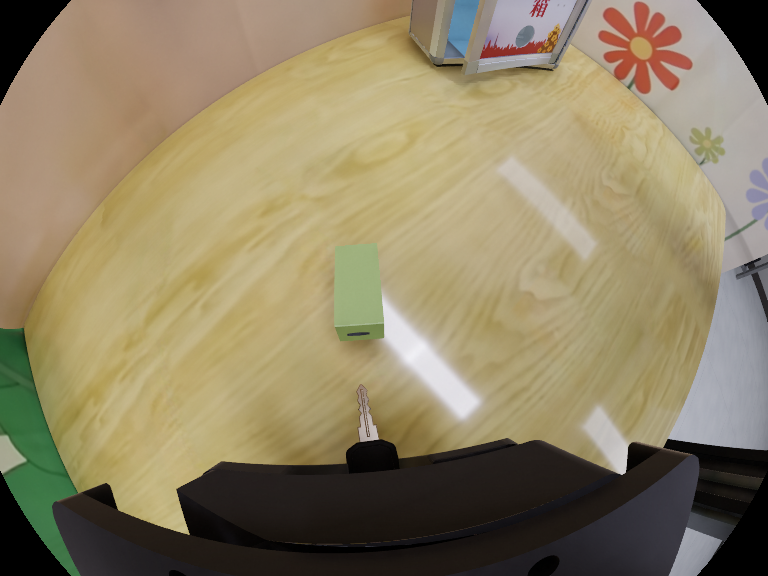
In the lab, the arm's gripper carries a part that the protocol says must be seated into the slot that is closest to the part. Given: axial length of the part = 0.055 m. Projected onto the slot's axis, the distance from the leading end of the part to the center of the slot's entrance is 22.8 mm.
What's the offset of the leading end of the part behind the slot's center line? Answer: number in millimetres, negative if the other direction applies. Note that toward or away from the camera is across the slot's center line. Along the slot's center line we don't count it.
+2
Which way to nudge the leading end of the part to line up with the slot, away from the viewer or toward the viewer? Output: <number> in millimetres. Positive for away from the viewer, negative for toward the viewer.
-2
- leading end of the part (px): (360, 384)
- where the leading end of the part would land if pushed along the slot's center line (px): (358, 335)
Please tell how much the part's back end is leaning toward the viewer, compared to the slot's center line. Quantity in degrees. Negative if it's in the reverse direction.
-2
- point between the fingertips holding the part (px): (376, 475)
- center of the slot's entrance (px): (358, 334)
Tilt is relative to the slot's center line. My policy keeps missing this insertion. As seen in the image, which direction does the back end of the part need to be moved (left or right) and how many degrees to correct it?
Left, 5 degrees
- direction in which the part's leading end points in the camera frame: [-0.16, -0.85, 0.50]
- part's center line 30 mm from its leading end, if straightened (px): (365, 454)
